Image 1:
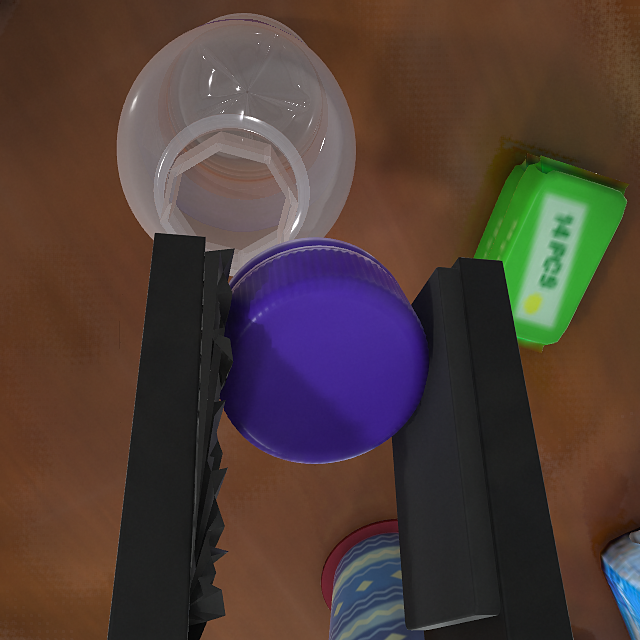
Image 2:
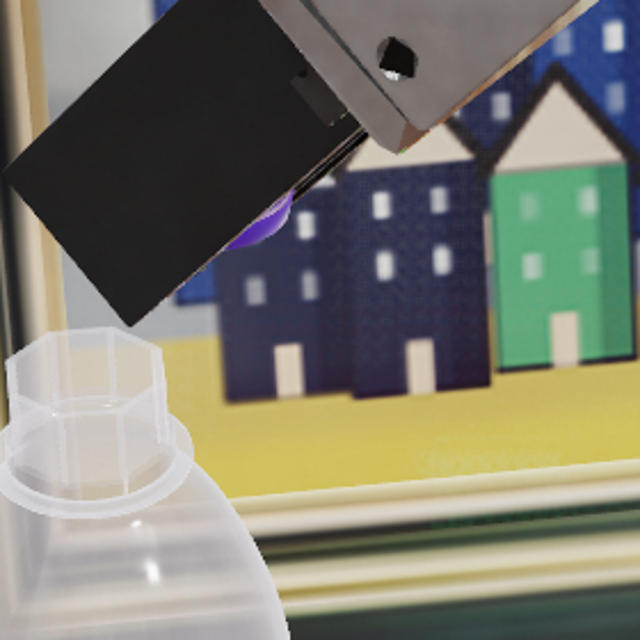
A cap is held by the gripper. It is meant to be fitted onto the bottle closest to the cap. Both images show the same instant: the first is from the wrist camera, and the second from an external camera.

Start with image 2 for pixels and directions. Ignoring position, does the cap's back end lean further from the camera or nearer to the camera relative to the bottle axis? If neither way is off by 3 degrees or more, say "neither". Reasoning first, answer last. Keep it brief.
If it were straight, the cap would be seen about 59° from end-on
It's seen about 61° from end-on
Its back end leans 61 - 59 = 2° further from the camera, so its leading end points nearer to the camera
=> neither
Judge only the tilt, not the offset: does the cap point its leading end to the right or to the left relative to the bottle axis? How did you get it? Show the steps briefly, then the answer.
Leading end at (188, 201)
10 mm back along its center line: (192, 141)
If it were straight, that would be at (185, 142)
The difference has a component of 7.2 px to the right
At about 6.94 px/mm, that's 7.2 / 6.94 = 1.0 mm
Its back end leans asin(1.0 / 10) = 6° that way, so its leading end points to the left
=> Left
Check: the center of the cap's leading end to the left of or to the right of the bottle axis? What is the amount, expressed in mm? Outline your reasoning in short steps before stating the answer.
Leading end at (188, 201), bottle at (85, 371)
Gap along the axis ≈ 24.5 mm
Pushed straight on, it lands at (195, 342)
Its miss has a component of 112.3 px to the right
Scale that way ≈ 6.74 px/mm
Offset = 112.3 / 6.74 = 16.7 mm
=> Right, 16.7 mm
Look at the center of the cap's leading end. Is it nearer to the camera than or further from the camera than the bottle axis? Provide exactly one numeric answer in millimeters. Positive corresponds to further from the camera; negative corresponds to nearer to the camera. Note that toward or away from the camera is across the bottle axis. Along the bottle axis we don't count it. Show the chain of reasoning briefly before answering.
Image 2: leading end at (188, 201), bottle at (85, 371)
Image 1: leading end at (310, 326), bottle at (228, 213)
Let g be the gap along the axis, d the offset away from image 2's camera, and s the offset to the right in image 2
s ≈ 16.6 mm
In image 2 it looks 23.6 mm out along the axis: 0.83 g + 0.55 d - 0.01 s = 23.6
In image 1 it looks 15.0 mm across the axis (right is positive): 0.79 d + 0.61 s = 15.0
Solving: g = 24.5 mm, d = 6.2 mm
=> 6.2
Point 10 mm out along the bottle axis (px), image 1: (226, 228)
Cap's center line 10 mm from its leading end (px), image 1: (320, 357)
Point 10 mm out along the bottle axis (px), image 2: (81, 314)
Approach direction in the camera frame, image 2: [0.04, 0.83, 0.55]
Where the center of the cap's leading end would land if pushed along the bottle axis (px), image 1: (302, 275)
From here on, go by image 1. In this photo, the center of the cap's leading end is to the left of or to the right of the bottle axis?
Right
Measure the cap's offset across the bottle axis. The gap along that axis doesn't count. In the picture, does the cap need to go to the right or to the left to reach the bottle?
It needs to go to the left.
